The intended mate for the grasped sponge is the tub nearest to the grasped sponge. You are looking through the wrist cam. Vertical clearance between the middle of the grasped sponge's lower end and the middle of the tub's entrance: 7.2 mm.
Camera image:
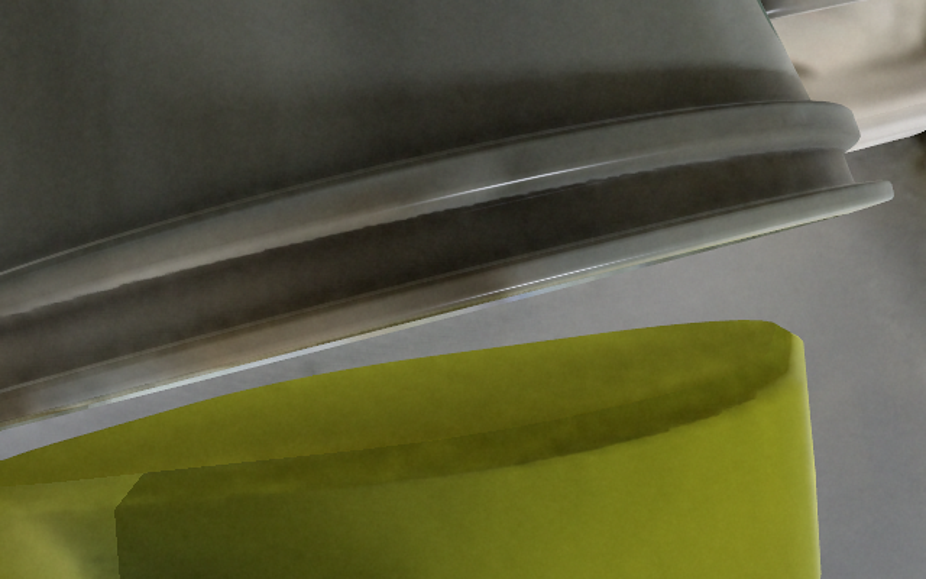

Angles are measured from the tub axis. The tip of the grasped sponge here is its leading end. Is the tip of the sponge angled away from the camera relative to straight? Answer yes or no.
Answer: no

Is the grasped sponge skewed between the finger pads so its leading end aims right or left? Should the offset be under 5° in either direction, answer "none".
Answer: none
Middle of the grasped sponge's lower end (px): (401, 385)
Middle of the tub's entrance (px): (393, 325)
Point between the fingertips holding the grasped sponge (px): (449, 410)
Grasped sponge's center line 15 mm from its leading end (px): (423, 514)
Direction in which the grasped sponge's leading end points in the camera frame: [-0.17, -0.99, 0.00]
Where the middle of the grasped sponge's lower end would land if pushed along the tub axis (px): (385, 324)
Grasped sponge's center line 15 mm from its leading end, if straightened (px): (435, 513)
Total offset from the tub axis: 22.3 mm
